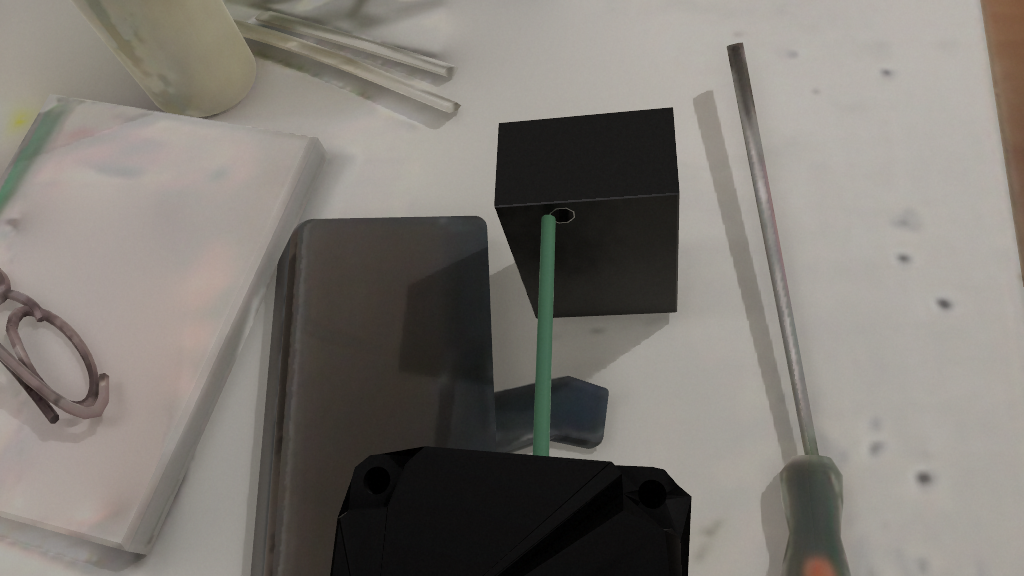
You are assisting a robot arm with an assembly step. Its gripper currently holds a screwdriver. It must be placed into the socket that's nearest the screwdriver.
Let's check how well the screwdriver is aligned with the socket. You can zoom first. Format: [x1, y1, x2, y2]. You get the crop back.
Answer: [480, 180, 600, 300]
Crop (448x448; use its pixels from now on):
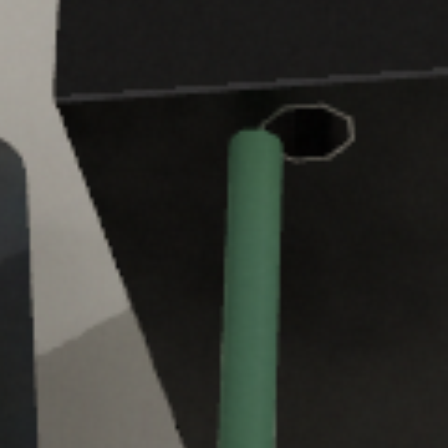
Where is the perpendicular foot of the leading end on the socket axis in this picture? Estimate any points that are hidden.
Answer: [307, 157]
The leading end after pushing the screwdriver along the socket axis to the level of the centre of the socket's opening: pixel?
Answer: [257, 121]
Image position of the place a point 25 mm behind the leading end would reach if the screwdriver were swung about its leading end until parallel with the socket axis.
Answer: [252, 403]
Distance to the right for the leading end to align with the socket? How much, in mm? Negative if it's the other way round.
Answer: 4.4
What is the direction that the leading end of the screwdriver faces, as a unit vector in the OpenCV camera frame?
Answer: [0.05, -0.87, 0.49]
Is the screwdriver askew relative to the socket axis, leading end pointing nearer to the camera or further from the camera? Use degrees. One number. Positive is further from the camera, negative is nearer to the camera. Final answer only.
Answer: 2.5
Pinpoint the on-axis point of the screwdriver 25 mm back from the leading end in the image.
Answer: [248, 397]
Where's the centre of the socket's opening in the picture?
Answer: [308, 133]
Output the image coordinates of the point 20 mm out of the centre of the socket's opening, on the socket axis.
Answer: [306, 335]
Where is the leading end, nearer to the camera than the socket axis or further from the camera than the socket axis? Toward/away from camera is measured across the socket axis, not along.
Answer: nearer
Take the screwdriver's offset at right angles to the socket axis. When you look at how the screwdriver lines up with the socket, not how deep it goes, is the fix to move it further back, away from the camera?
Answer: Yes
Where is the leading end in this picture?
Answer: [256, 145]
